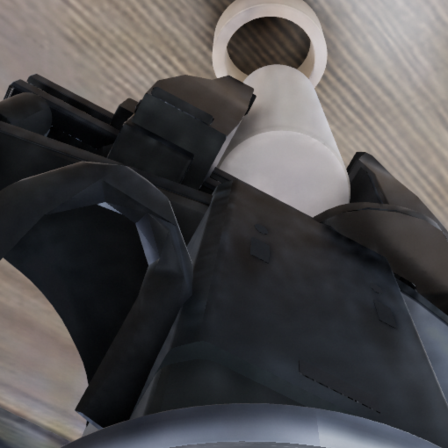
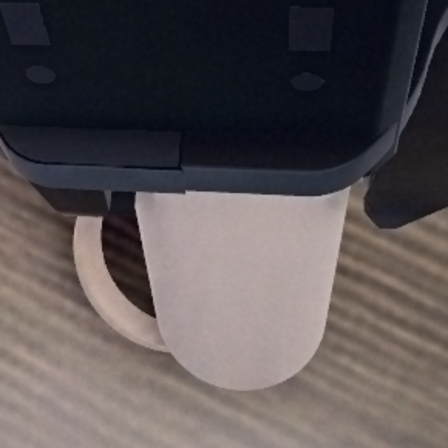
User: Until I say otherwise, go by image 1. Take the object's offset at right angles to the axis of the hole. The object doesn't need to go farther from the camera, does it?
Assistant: No, it doesn't.
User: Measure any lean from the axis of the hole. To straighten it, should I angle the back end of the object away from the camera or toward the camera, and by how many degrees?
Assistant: Away from the camera, 18 degrees
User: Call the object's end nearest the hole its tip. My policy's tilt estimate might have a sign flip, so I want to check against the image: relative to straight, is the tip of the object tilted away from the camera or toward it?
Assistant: The tip is tilted away from the camera.
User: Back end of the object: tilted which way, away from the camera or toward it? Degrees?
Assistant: Toward the camera, 18°
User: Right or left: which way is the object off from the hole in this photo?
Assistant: It's off to the right.
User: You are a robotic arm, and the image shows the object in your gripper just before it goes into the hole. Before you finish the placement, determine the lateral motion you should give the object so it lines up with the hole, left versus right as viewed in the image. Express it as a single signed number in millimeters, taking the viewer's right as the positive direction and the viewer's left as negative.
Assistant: -1.1 mm
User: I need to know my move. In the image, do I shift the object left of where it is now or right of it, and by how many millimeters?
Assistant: Left of it, 1.1 mm
